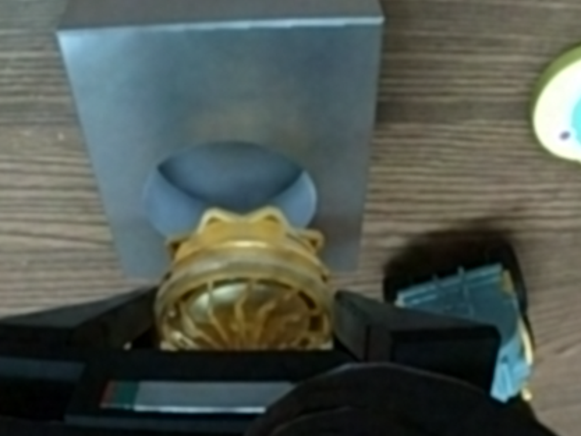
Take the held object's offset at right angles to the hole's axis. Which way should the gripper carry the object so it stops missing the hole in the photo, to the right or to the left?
It should carry it to the left.
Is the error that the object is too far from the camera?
Yes
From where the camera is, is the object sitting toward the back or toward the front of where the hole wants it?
back
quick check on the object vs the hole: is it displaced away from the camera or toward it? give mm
away from the camera, 9.7 mm
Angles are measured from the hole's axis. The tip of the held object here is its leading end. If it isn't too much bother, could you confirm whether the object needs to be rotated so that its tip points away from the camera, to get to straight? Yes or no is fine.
No
